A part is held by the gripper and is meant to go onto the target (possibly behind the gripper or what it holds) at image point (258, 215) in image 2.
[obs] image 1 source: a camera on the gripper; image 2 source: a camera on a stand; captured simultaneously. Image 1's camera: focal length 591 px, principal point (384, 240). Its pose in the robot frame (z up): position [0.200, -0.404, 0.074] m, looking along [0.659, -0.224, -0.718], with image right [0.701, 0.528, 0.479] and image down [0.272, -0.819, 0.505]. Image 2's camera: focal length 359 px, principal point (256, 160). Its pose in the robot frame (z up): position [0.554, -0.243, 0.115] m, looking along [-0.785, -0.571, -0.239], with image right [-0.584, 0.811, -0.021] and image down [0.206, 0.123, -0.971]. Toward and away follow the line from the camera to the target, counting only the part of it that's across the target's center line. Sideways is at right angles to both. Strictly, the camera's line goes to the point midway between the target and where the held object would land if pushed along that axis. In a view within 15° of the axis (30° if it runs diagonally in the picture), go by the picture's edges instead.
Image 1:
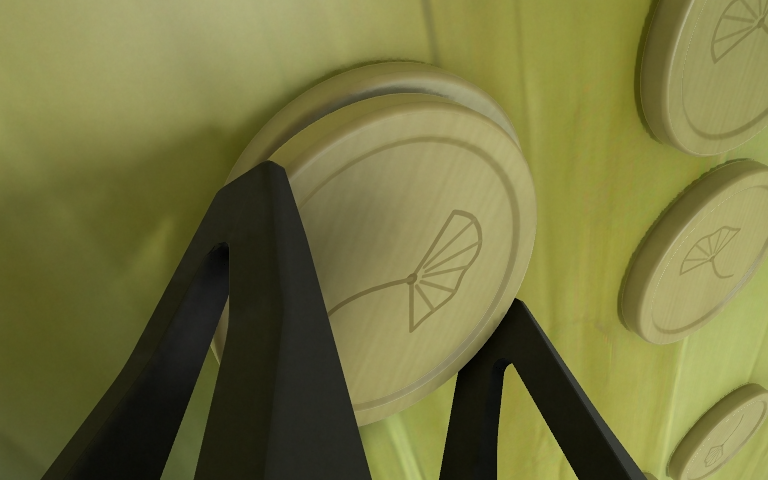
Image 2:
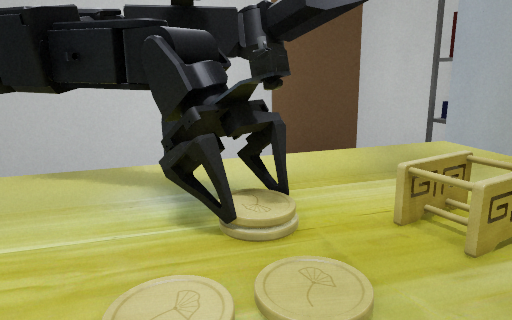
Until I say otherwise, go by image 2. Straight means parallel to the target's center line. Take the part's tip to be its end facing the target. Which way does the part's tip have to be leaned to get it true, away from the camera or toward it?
Toward

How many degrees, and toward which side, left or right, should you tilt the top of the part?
2.9 degrees, left

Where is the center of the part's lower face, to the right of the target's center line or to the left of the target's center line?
left

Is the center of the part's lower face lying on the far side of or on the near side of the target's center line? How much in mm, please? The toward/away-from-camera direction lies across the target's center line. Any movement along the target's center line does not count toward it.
far side, 5 mm

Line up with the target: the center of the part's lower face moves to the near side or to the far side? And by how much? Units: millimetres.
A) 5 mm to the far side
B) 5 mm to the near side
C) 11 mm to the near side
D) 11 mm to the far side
B

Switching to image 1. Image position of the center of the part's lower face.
(377, 265)

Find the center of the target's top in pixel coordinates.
(391, 243)

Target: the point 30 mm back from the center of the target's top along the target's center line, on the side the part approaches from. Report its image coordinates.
(469, 324)

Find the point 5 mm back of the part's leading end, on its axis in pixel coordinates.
(389, 276)

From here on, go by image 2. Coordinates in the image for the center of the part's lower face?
(256, 210)

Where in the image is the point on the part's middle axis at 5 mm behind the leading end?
(256, 205)

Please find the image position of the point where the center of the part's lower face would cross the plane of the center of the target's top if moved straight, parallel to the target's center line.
(256, 213)

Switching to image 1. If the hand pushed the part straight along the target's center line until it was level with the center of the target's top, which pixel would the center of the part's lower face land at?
(370, 257)

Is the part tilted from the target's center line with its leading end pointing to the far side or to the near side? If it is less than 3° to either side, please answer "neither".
neither

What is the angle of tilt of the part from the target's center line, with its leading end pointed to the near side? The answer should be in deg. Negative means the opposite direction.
-1.1
